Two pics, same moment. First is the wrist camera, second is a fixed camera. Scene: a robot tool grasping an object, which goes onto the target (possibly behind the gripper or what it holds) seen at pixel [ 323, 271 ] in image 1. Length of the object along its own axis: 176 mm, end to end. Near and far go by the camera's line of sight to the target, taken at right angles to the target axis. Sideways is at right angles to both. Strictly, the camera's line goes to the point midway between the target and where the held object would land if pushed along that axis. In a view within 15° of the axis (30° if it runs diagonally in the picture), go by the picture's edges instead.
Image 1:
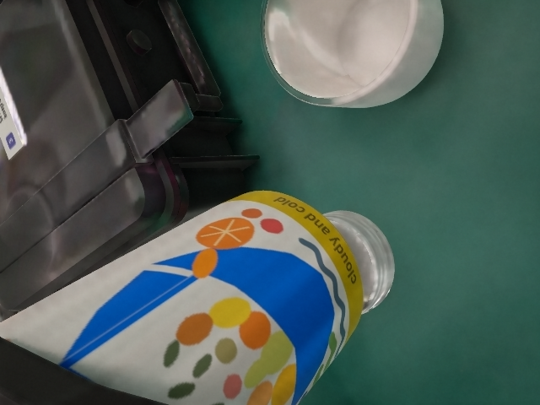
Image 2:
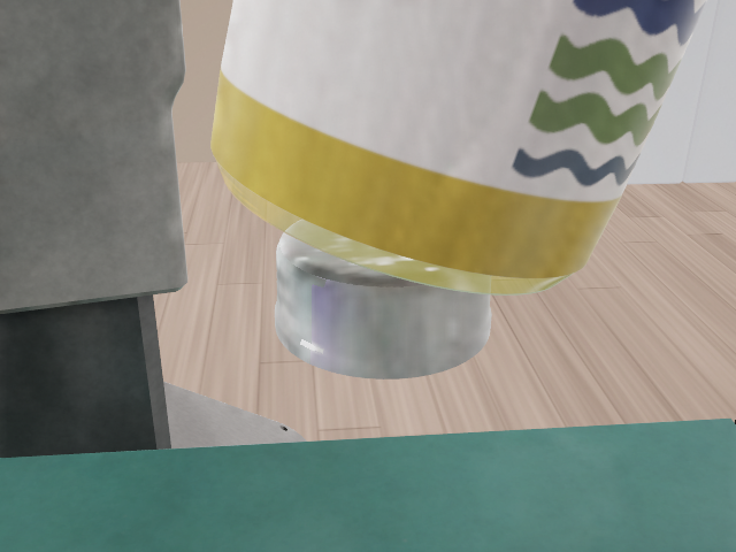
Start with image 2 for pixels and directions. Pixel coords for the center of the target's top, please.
(384, 237)
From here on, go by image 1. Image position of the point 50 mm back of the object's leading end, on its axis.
(195, 345)
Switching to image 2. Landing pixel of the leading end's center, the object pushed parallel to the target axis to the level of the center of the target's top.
(394, 260)
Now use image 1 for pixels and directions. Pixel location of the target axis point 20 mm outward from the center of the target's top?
(295, 283)
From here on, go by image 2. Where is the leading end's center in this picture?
(396, 211)
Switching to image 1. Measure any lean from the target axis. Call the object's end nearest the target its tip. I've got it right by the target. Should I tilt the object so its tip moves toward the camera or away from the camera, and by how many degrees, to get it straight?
Tip away from the camera, 9°
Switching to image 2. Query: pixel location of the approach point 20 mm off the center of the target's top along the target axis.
(387, 130)
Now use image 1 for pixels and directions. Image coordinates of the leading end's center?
(287, 268)
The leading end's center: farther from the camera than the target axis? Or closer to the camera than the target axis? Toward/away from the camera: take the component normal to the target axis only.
farther
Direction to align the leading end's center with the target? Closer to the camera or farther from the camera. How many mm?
closer, 8 mm
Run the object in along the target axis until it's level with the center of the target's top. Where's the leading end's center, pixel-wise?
(300, 264)
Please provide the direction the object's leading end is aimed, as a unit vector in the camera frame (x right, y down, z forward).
[0.56, -0.35, 0.75]
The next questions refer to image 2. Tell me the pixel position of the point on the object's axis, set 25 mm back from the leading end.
(443, 62)
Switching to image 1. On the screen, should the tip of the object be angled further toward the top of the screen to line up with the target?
No
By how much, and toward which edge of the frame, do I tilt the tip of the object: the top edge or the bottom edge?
13° toward the bottom edge
